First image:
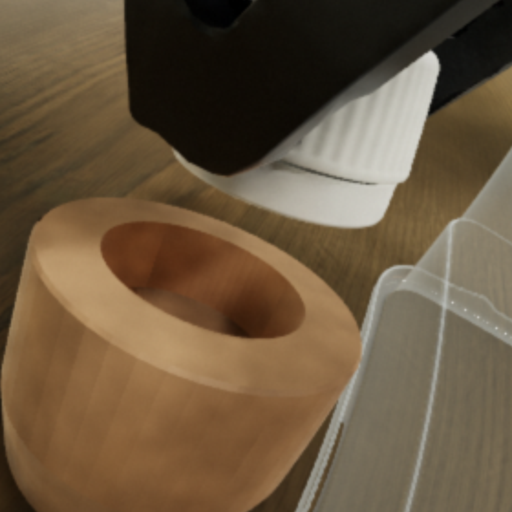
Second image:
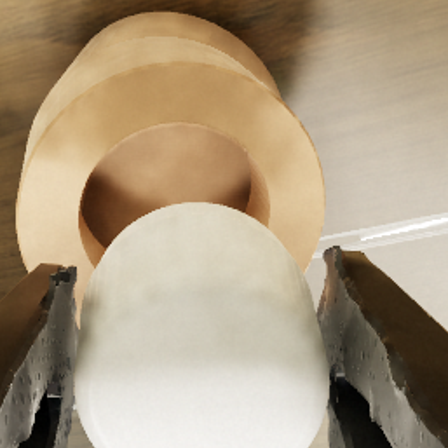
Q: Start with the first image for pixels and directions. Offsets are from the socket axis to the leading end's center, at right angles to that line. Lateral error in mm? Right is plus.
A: 4 mm
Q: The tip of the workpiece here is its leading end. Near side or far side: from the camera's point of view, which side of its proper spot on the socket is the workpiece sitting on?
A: Near side
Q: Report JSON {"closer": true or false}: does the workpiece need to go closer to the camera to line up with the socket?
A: {"closer": false}
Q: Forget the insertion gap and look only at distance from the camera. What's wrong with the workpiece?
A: Too close to the camera.
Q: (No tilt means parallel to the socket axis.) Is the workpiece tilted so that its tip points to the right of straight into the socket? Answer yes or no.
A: yes
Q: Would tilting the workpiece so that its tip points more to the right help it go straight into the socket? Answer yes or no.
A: no
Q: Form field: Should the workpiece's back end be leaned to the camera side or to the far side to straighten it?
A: The back end should be leaned 6.8° to the far side.
